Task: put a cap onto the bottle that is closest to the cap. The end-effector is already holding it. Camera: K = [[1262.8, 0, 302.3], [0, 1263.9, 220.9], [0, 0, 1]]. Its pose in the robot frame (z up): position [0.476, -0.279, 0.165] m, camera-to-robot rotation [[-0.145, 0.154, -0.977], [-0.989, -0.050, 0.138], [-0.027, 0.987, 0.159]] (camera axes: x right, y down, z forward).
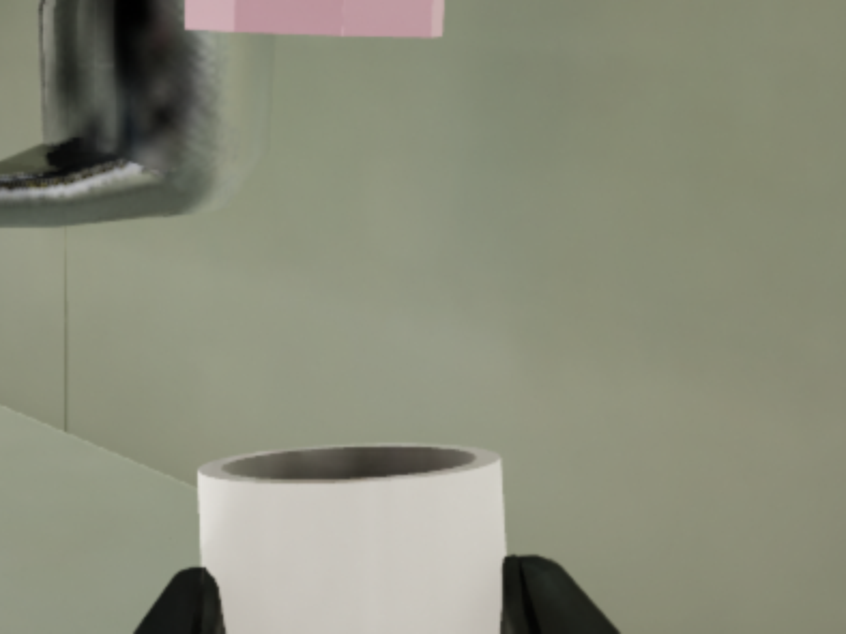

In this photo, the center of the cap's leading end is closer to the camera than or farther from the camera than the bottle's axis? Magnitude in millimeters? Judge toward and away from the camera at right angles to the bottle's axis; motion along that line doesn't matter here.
Can't tell exactly from this view: probably between 12.0 mm closer and 16.0 mm farther. A closer look or another angle would help.

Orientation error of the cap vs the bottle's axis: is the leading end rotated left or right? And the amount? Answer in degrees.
Left, 5 degrees

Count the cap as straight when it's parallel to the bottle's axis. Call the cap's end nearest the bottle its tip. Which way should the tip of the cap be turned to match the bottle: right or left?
Right

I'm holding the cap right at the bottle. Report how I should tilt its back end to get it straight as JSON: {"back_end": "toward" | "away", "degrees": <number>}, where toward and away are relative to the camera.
{"back_end": "away", "degrees": 13}

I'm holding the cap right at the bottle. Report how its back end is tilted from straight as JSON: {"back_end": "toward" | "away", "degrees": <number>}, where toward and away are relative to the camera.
{"back_end": "toward", "degrees": 13}

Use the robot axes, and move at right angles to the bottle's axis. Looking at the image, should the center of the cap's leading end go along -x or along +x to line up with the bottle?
+x

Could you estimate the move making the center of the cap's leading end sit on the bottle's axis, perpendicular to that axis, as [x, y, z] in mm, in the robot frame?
[4.4, 2.9, 0.0]

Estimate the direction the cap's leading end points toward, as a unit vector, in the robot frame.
[-0.21, 0.10, -0.97]

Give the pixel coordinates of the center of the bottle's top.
(316, 33)

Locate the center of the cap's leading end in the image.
(348, 461)

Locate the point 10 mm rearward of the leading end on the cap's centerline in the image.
(354, 591)

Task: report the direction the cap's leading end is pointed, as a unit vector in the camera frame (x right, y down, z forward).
[-0.05, -1.00, 0.07]

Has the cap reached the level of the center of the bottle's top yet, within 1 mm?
No

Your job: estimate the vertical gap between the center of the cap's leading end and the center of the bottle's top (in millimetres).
33.1 mm

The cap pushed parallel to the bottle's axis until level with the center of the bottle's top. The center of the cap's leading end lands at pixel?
(363, 34)

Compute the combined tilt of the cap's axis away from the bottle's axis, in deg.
14 degrees
